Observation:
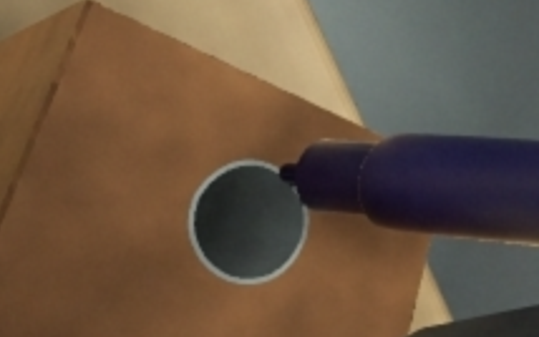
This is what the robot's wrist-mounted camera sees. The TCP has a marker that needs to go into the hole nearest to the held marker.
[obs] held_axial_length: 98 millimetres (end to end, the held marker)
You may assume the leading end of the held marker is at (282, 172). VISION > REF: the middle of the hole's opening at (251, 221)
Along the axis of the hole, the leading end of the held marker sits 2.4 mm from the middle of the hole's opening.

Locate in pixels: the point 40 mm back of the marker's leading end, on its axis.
(532, 193)
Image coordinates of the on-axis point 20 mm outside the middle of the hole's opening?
(345, 200)
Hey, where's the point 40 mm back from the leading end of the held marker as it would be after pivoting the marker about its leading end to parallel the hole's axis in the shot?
(489, 118)
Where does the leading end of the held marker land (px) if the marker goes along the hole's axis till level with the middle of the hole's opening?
(271, 175)
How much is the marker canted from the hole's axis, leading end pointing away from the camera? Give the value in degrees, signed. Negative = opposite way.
-7
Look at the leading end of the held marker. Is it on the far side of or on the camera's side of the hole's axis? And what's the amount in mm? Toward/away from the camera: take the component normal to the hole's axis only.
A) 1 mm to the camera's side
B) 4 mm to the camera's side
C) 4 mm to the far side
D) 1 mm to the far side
C
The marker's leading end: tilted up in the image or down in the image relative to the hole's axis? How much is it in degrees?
up, 14°
